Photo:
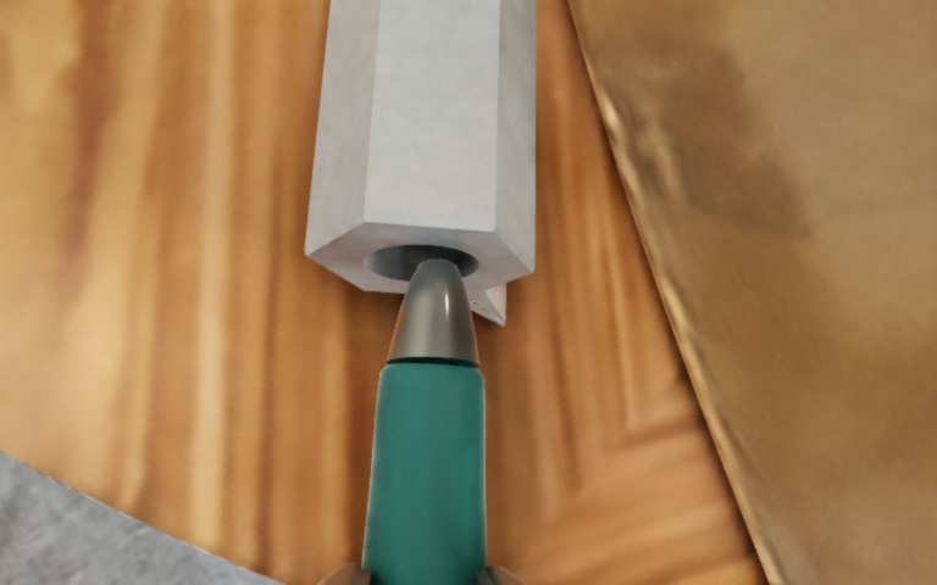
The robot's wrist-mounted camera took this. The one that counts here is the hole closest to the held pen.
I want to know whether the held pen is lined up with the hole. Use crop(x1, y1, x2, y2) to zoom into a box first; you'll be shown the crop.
crop(160, 45, 700, 585)
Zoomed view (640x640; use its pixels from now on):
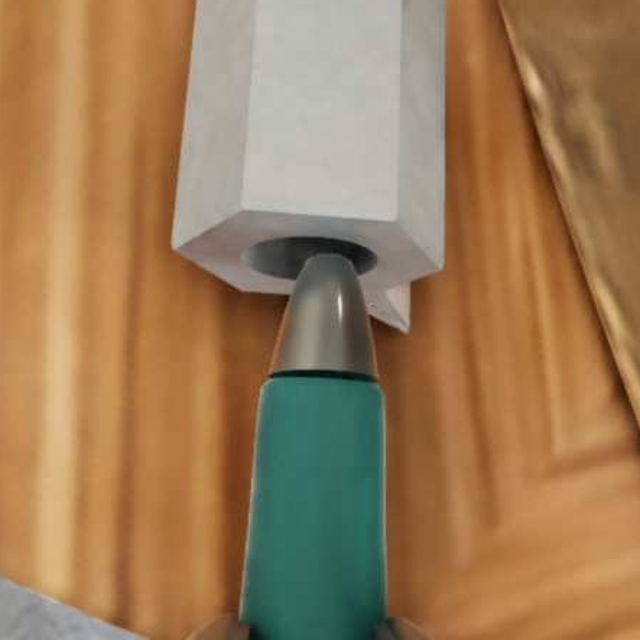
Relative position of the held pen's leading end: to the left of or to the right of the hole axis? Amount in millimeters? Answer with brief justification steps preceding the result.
Leading end at [329, 258], hole at [309, 260]
Gap along the axis ≈ 1.2 mm
Pushed straight in, it lands at [329, 244]
Its miss has a component of 19.4 px to the right
Scale that way ≈ 11.73 px/mm
Offset = 19.4 / 11.73 = 1.7 mm
Answer: Right, 1.7 mm
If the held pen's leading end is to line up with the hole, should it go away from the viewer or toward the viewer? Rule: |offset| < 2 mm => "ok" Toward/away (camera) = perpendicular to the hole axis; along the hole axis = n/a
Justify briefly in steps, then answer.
Leading end at [329, 258], hole at [309, 260]
Gap along the axis ≈ 1.2 mm
Pushed straight in, it lands at [329, 244]
Its miss has a component of 17.1 px toward the viewer
Scale that way ≈ 4.12 px/mm
Offset = 17.1 / 4.12 = 4.2 mm
Answer: Away
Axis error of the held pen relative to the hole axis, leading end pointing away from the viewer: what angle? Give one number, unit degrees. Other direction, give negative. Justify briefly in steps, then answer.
If it were straight, the held pen would be seen about 70° from end-on
It's seen about 73° from end-on
Its rear end leans 73 - 70 = 3° away from the viewer, so its leading end points toward the viewer
Answer: -3
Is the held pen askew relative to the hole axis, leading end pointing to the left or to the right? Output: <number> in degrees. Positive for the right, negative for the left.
0
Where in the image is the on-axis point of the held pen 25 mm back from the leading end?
[314, 573]
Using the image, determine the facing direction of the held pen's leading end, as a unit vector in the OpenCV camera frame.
[0.03, -0.97, 0.25]
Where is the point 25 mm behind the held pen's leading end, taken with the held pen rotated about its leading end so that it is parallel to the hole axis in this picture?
[314, 574]
